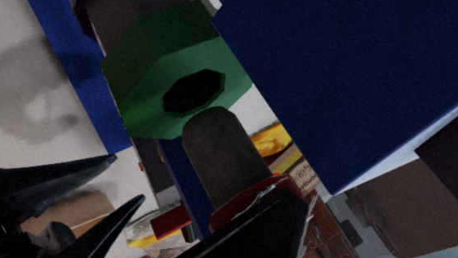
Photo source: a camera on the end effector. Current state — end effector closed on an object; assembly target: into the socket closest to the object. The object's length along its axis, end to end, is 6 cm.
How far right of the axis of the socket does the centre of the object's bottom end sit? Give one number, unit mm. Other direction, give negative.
-2.0

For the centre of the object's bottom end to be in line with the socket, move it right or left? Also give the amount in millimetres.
right, 2.0 mm

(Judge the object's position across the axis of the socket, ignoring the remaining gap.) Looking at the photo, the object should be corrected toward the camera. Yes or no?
Yes

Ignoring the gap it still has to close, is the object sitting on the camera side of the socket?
No
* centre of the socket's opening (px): [194, 93]
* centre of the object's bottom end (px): [204, 121]
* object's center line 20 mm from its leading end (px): [227, 162]
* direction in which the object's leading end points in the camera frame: [-0.48, -0.75, 0.45]
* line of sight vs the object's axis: 65°
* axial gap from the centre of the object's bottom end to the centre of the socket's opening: 12.7 mm
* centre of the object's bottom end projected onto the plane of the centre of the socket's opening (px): [191, 98]
